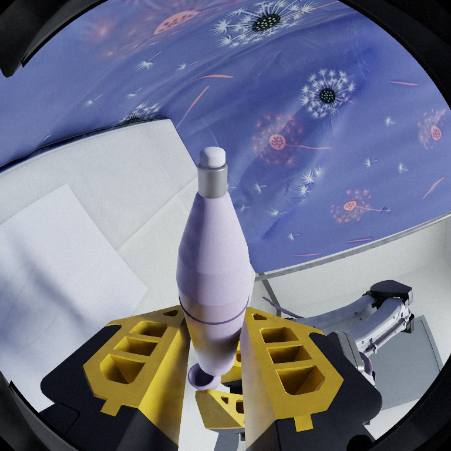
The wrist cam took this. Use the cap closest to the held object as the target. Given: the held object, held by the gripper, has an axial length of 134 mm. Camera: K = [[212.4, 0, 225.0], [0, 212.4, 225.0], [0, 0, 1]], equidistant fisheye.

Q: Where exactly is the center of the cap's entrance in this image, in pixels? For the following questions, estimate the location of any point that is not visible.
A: (201, 374)
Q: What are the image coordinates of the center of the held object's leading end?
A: (216, 365)
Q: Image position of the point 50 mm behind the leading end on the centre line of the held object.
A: (215, 339)
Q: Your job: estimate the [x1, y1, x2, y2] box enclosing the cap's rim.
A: [189, 363, 214, 386]
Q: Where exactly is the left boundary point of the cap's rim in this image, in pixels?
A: (188, 374)
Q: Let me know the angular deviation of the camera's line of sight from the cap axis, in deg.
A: 27 degrees
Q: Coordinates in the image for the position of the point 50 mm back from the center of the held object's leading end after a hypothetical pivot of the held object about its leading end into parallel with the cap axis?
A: (188, 329)
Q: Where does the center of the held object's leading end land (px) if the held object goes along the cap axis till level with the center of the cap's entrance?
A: (218, 367)
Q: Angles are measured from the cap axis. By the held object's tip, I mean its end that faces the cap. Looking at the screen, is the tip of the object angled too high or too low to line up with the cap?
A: Too high
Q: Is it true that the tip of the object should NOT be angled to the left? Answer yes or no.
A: yes
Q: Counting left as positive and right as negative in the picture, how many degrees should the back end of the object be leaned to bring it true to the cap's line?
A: 16°
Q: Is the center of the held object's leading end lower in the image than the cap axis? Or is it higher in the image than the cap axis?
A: higher
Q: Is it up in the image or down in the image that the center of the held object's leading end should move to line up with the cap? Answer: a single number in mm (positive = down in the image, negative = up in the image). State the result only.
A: 4.4
